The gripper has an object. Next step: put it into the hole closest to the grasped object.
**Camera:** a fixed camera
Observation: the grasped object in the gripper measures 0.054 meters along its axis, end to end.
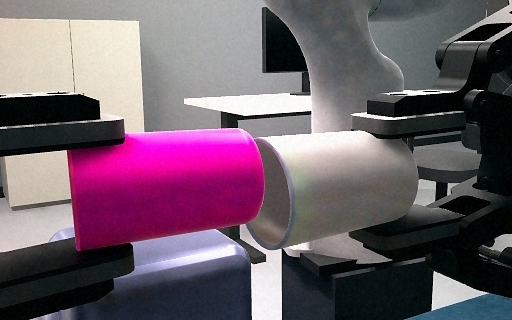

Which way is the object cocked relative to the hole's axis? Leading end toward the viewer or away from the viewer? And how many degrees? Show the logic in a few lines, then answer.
If it were straight, the object would be seen about 62° from end-on
It's seen about 71° from end-on
Its back end leans 71 - 62 = 9° away from the viewer, so its leading end points toward the viewer
Answer: toward, 9°
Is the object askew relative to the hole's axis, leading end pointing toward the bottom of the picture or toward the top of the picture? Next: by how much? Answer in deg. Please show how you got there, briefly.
Leading end at (251, 174)
50 mm back along its center line: (85, 192)
If it were straight, that would be at (89, 197)
The difference has a component of 6.5 px toward the top of the picture
At about 3.63 px/mm, that's 6.5 / 3.63 = 1.8 mm
Its back end leans asin(1.8 / 50) = 2° that way, so its leading end points toward the bottom of the picture
Answer: down, 2°
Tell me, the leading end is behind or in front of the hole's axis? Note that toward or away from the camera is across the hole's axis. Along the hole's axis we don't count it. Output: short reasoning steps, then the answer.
Leading end at (251, 174), hole at (261, 194)
Gap along the axis ≈ 3.2 mm
Pushed straight in, it lands at (260, 173)
Its miss has a component of 2.2 px toward the viewer
Scale that way ≈ 1.51 px/mm
Offset = 2.2 / 1.51 = 1.5 mm
Answer: in front
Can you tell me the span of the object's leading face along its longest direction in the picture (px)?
87 px
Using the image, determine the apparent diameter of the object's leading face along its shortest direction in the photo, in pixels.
28 px
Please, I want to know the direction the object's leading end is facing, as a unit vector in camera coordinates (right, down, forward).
[0.94, -0.09, 0.33]
